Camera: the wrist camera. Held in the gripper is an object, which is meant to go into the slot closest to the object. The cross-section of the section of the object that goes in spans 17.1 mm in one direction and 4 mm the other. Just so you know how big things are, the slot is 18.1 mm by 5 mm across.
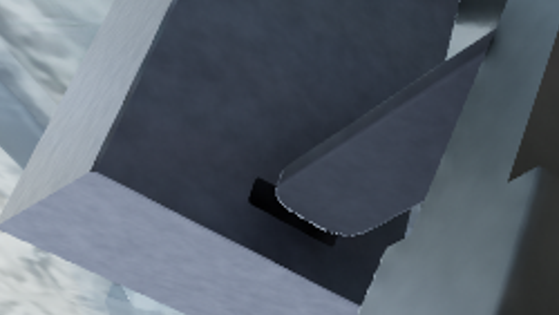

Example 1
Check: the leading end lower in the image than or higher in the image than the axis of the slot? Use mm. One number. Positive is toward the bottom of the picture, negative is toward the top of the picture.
0
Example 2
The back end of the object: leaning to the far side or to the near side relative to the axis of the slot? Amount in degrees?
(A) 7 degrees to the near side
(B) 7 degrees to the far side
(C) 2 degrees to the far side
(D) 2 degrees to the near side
D
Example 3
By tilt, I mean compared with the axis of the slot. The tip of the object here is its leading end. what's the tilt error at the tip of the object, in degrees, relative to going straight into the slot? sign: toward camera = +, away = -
-2°
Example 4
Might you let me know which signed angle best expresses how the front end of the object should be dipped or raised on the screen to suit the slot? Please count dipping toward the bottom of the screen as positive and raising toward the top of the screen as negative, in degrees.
-5°
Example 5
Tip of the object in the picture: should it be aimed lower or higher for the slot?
higher
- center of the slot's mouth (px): [295, 212]
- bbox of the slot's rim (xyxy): [247, 175, 341, 248]
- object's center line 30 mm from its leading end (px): [414, 148]
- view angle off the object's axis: 36 degrees
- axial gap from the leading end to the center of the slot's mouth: 3 mm
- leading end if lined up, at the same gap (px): [307, 208]
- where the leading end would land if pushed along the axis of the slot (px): [296, 214]
